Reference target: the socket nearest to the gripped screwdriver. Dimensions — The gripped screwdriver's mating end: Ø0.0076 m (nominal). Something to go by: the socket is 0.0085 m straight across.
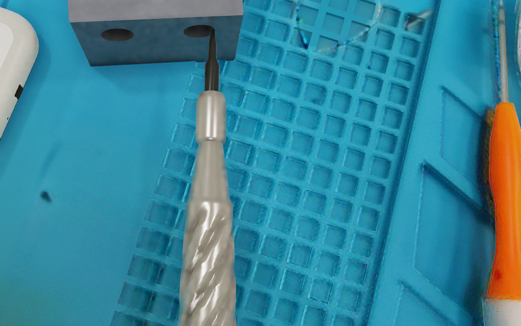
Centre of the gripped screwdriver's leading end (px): (212, 29)
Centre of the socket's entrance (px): (199, 31)
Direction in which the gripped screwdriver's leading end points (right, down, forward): [0.00, -0.97, 0.24]
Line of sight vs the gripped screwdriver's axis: 64 degrees
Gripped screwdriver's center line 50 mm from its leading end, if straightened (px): (228, 220)

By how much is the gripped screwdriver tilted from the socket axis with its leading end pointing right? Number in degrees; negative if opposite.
5

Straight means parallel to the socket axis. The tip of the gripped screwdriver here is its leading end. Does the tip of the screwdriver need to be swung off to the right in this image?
No.

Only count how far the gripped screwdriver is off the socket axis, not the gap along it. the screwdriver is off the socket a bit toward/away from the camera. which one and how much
toward, 3.1 mm

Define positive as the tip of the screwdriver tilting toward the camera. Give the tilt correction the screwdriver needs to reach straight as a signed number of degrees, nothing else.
3

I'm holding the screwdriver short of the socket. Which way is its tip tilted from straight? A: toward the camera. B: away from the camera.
B
